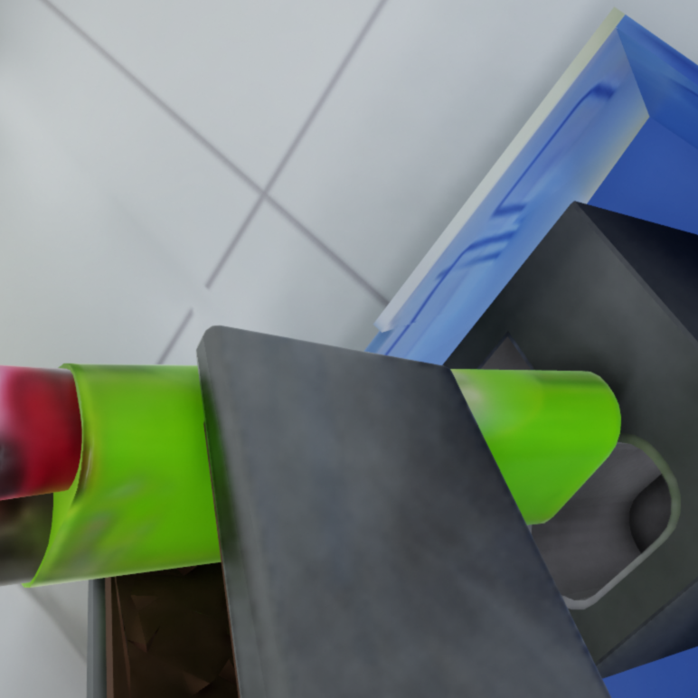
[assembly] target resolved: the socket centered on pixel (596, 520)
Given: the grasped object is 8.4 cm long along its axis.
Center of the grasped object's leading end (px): [563, 444]
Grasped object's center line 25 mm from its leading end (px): [428, 452]
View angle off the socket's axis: 36°
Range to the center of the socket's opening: 13.3 cm
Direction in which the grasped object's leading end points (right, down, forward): [0.79, 0.11, 0.61]
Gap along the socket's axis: 0.007 m
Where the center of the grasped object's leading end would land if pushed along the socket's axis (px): [593, 444]
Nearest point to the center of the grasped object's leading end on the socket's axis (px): [565, 524]

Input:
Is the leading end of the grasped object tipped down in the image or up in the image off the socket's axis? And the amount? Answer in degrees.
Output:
0°

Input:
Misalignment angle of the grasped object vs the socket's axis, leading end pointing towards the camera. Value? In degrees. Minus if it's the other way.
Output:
+4

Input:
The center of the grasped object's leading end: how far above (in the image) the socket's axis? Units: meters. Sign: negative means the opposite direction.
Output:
+0.011
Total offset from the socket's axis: 0.011 m
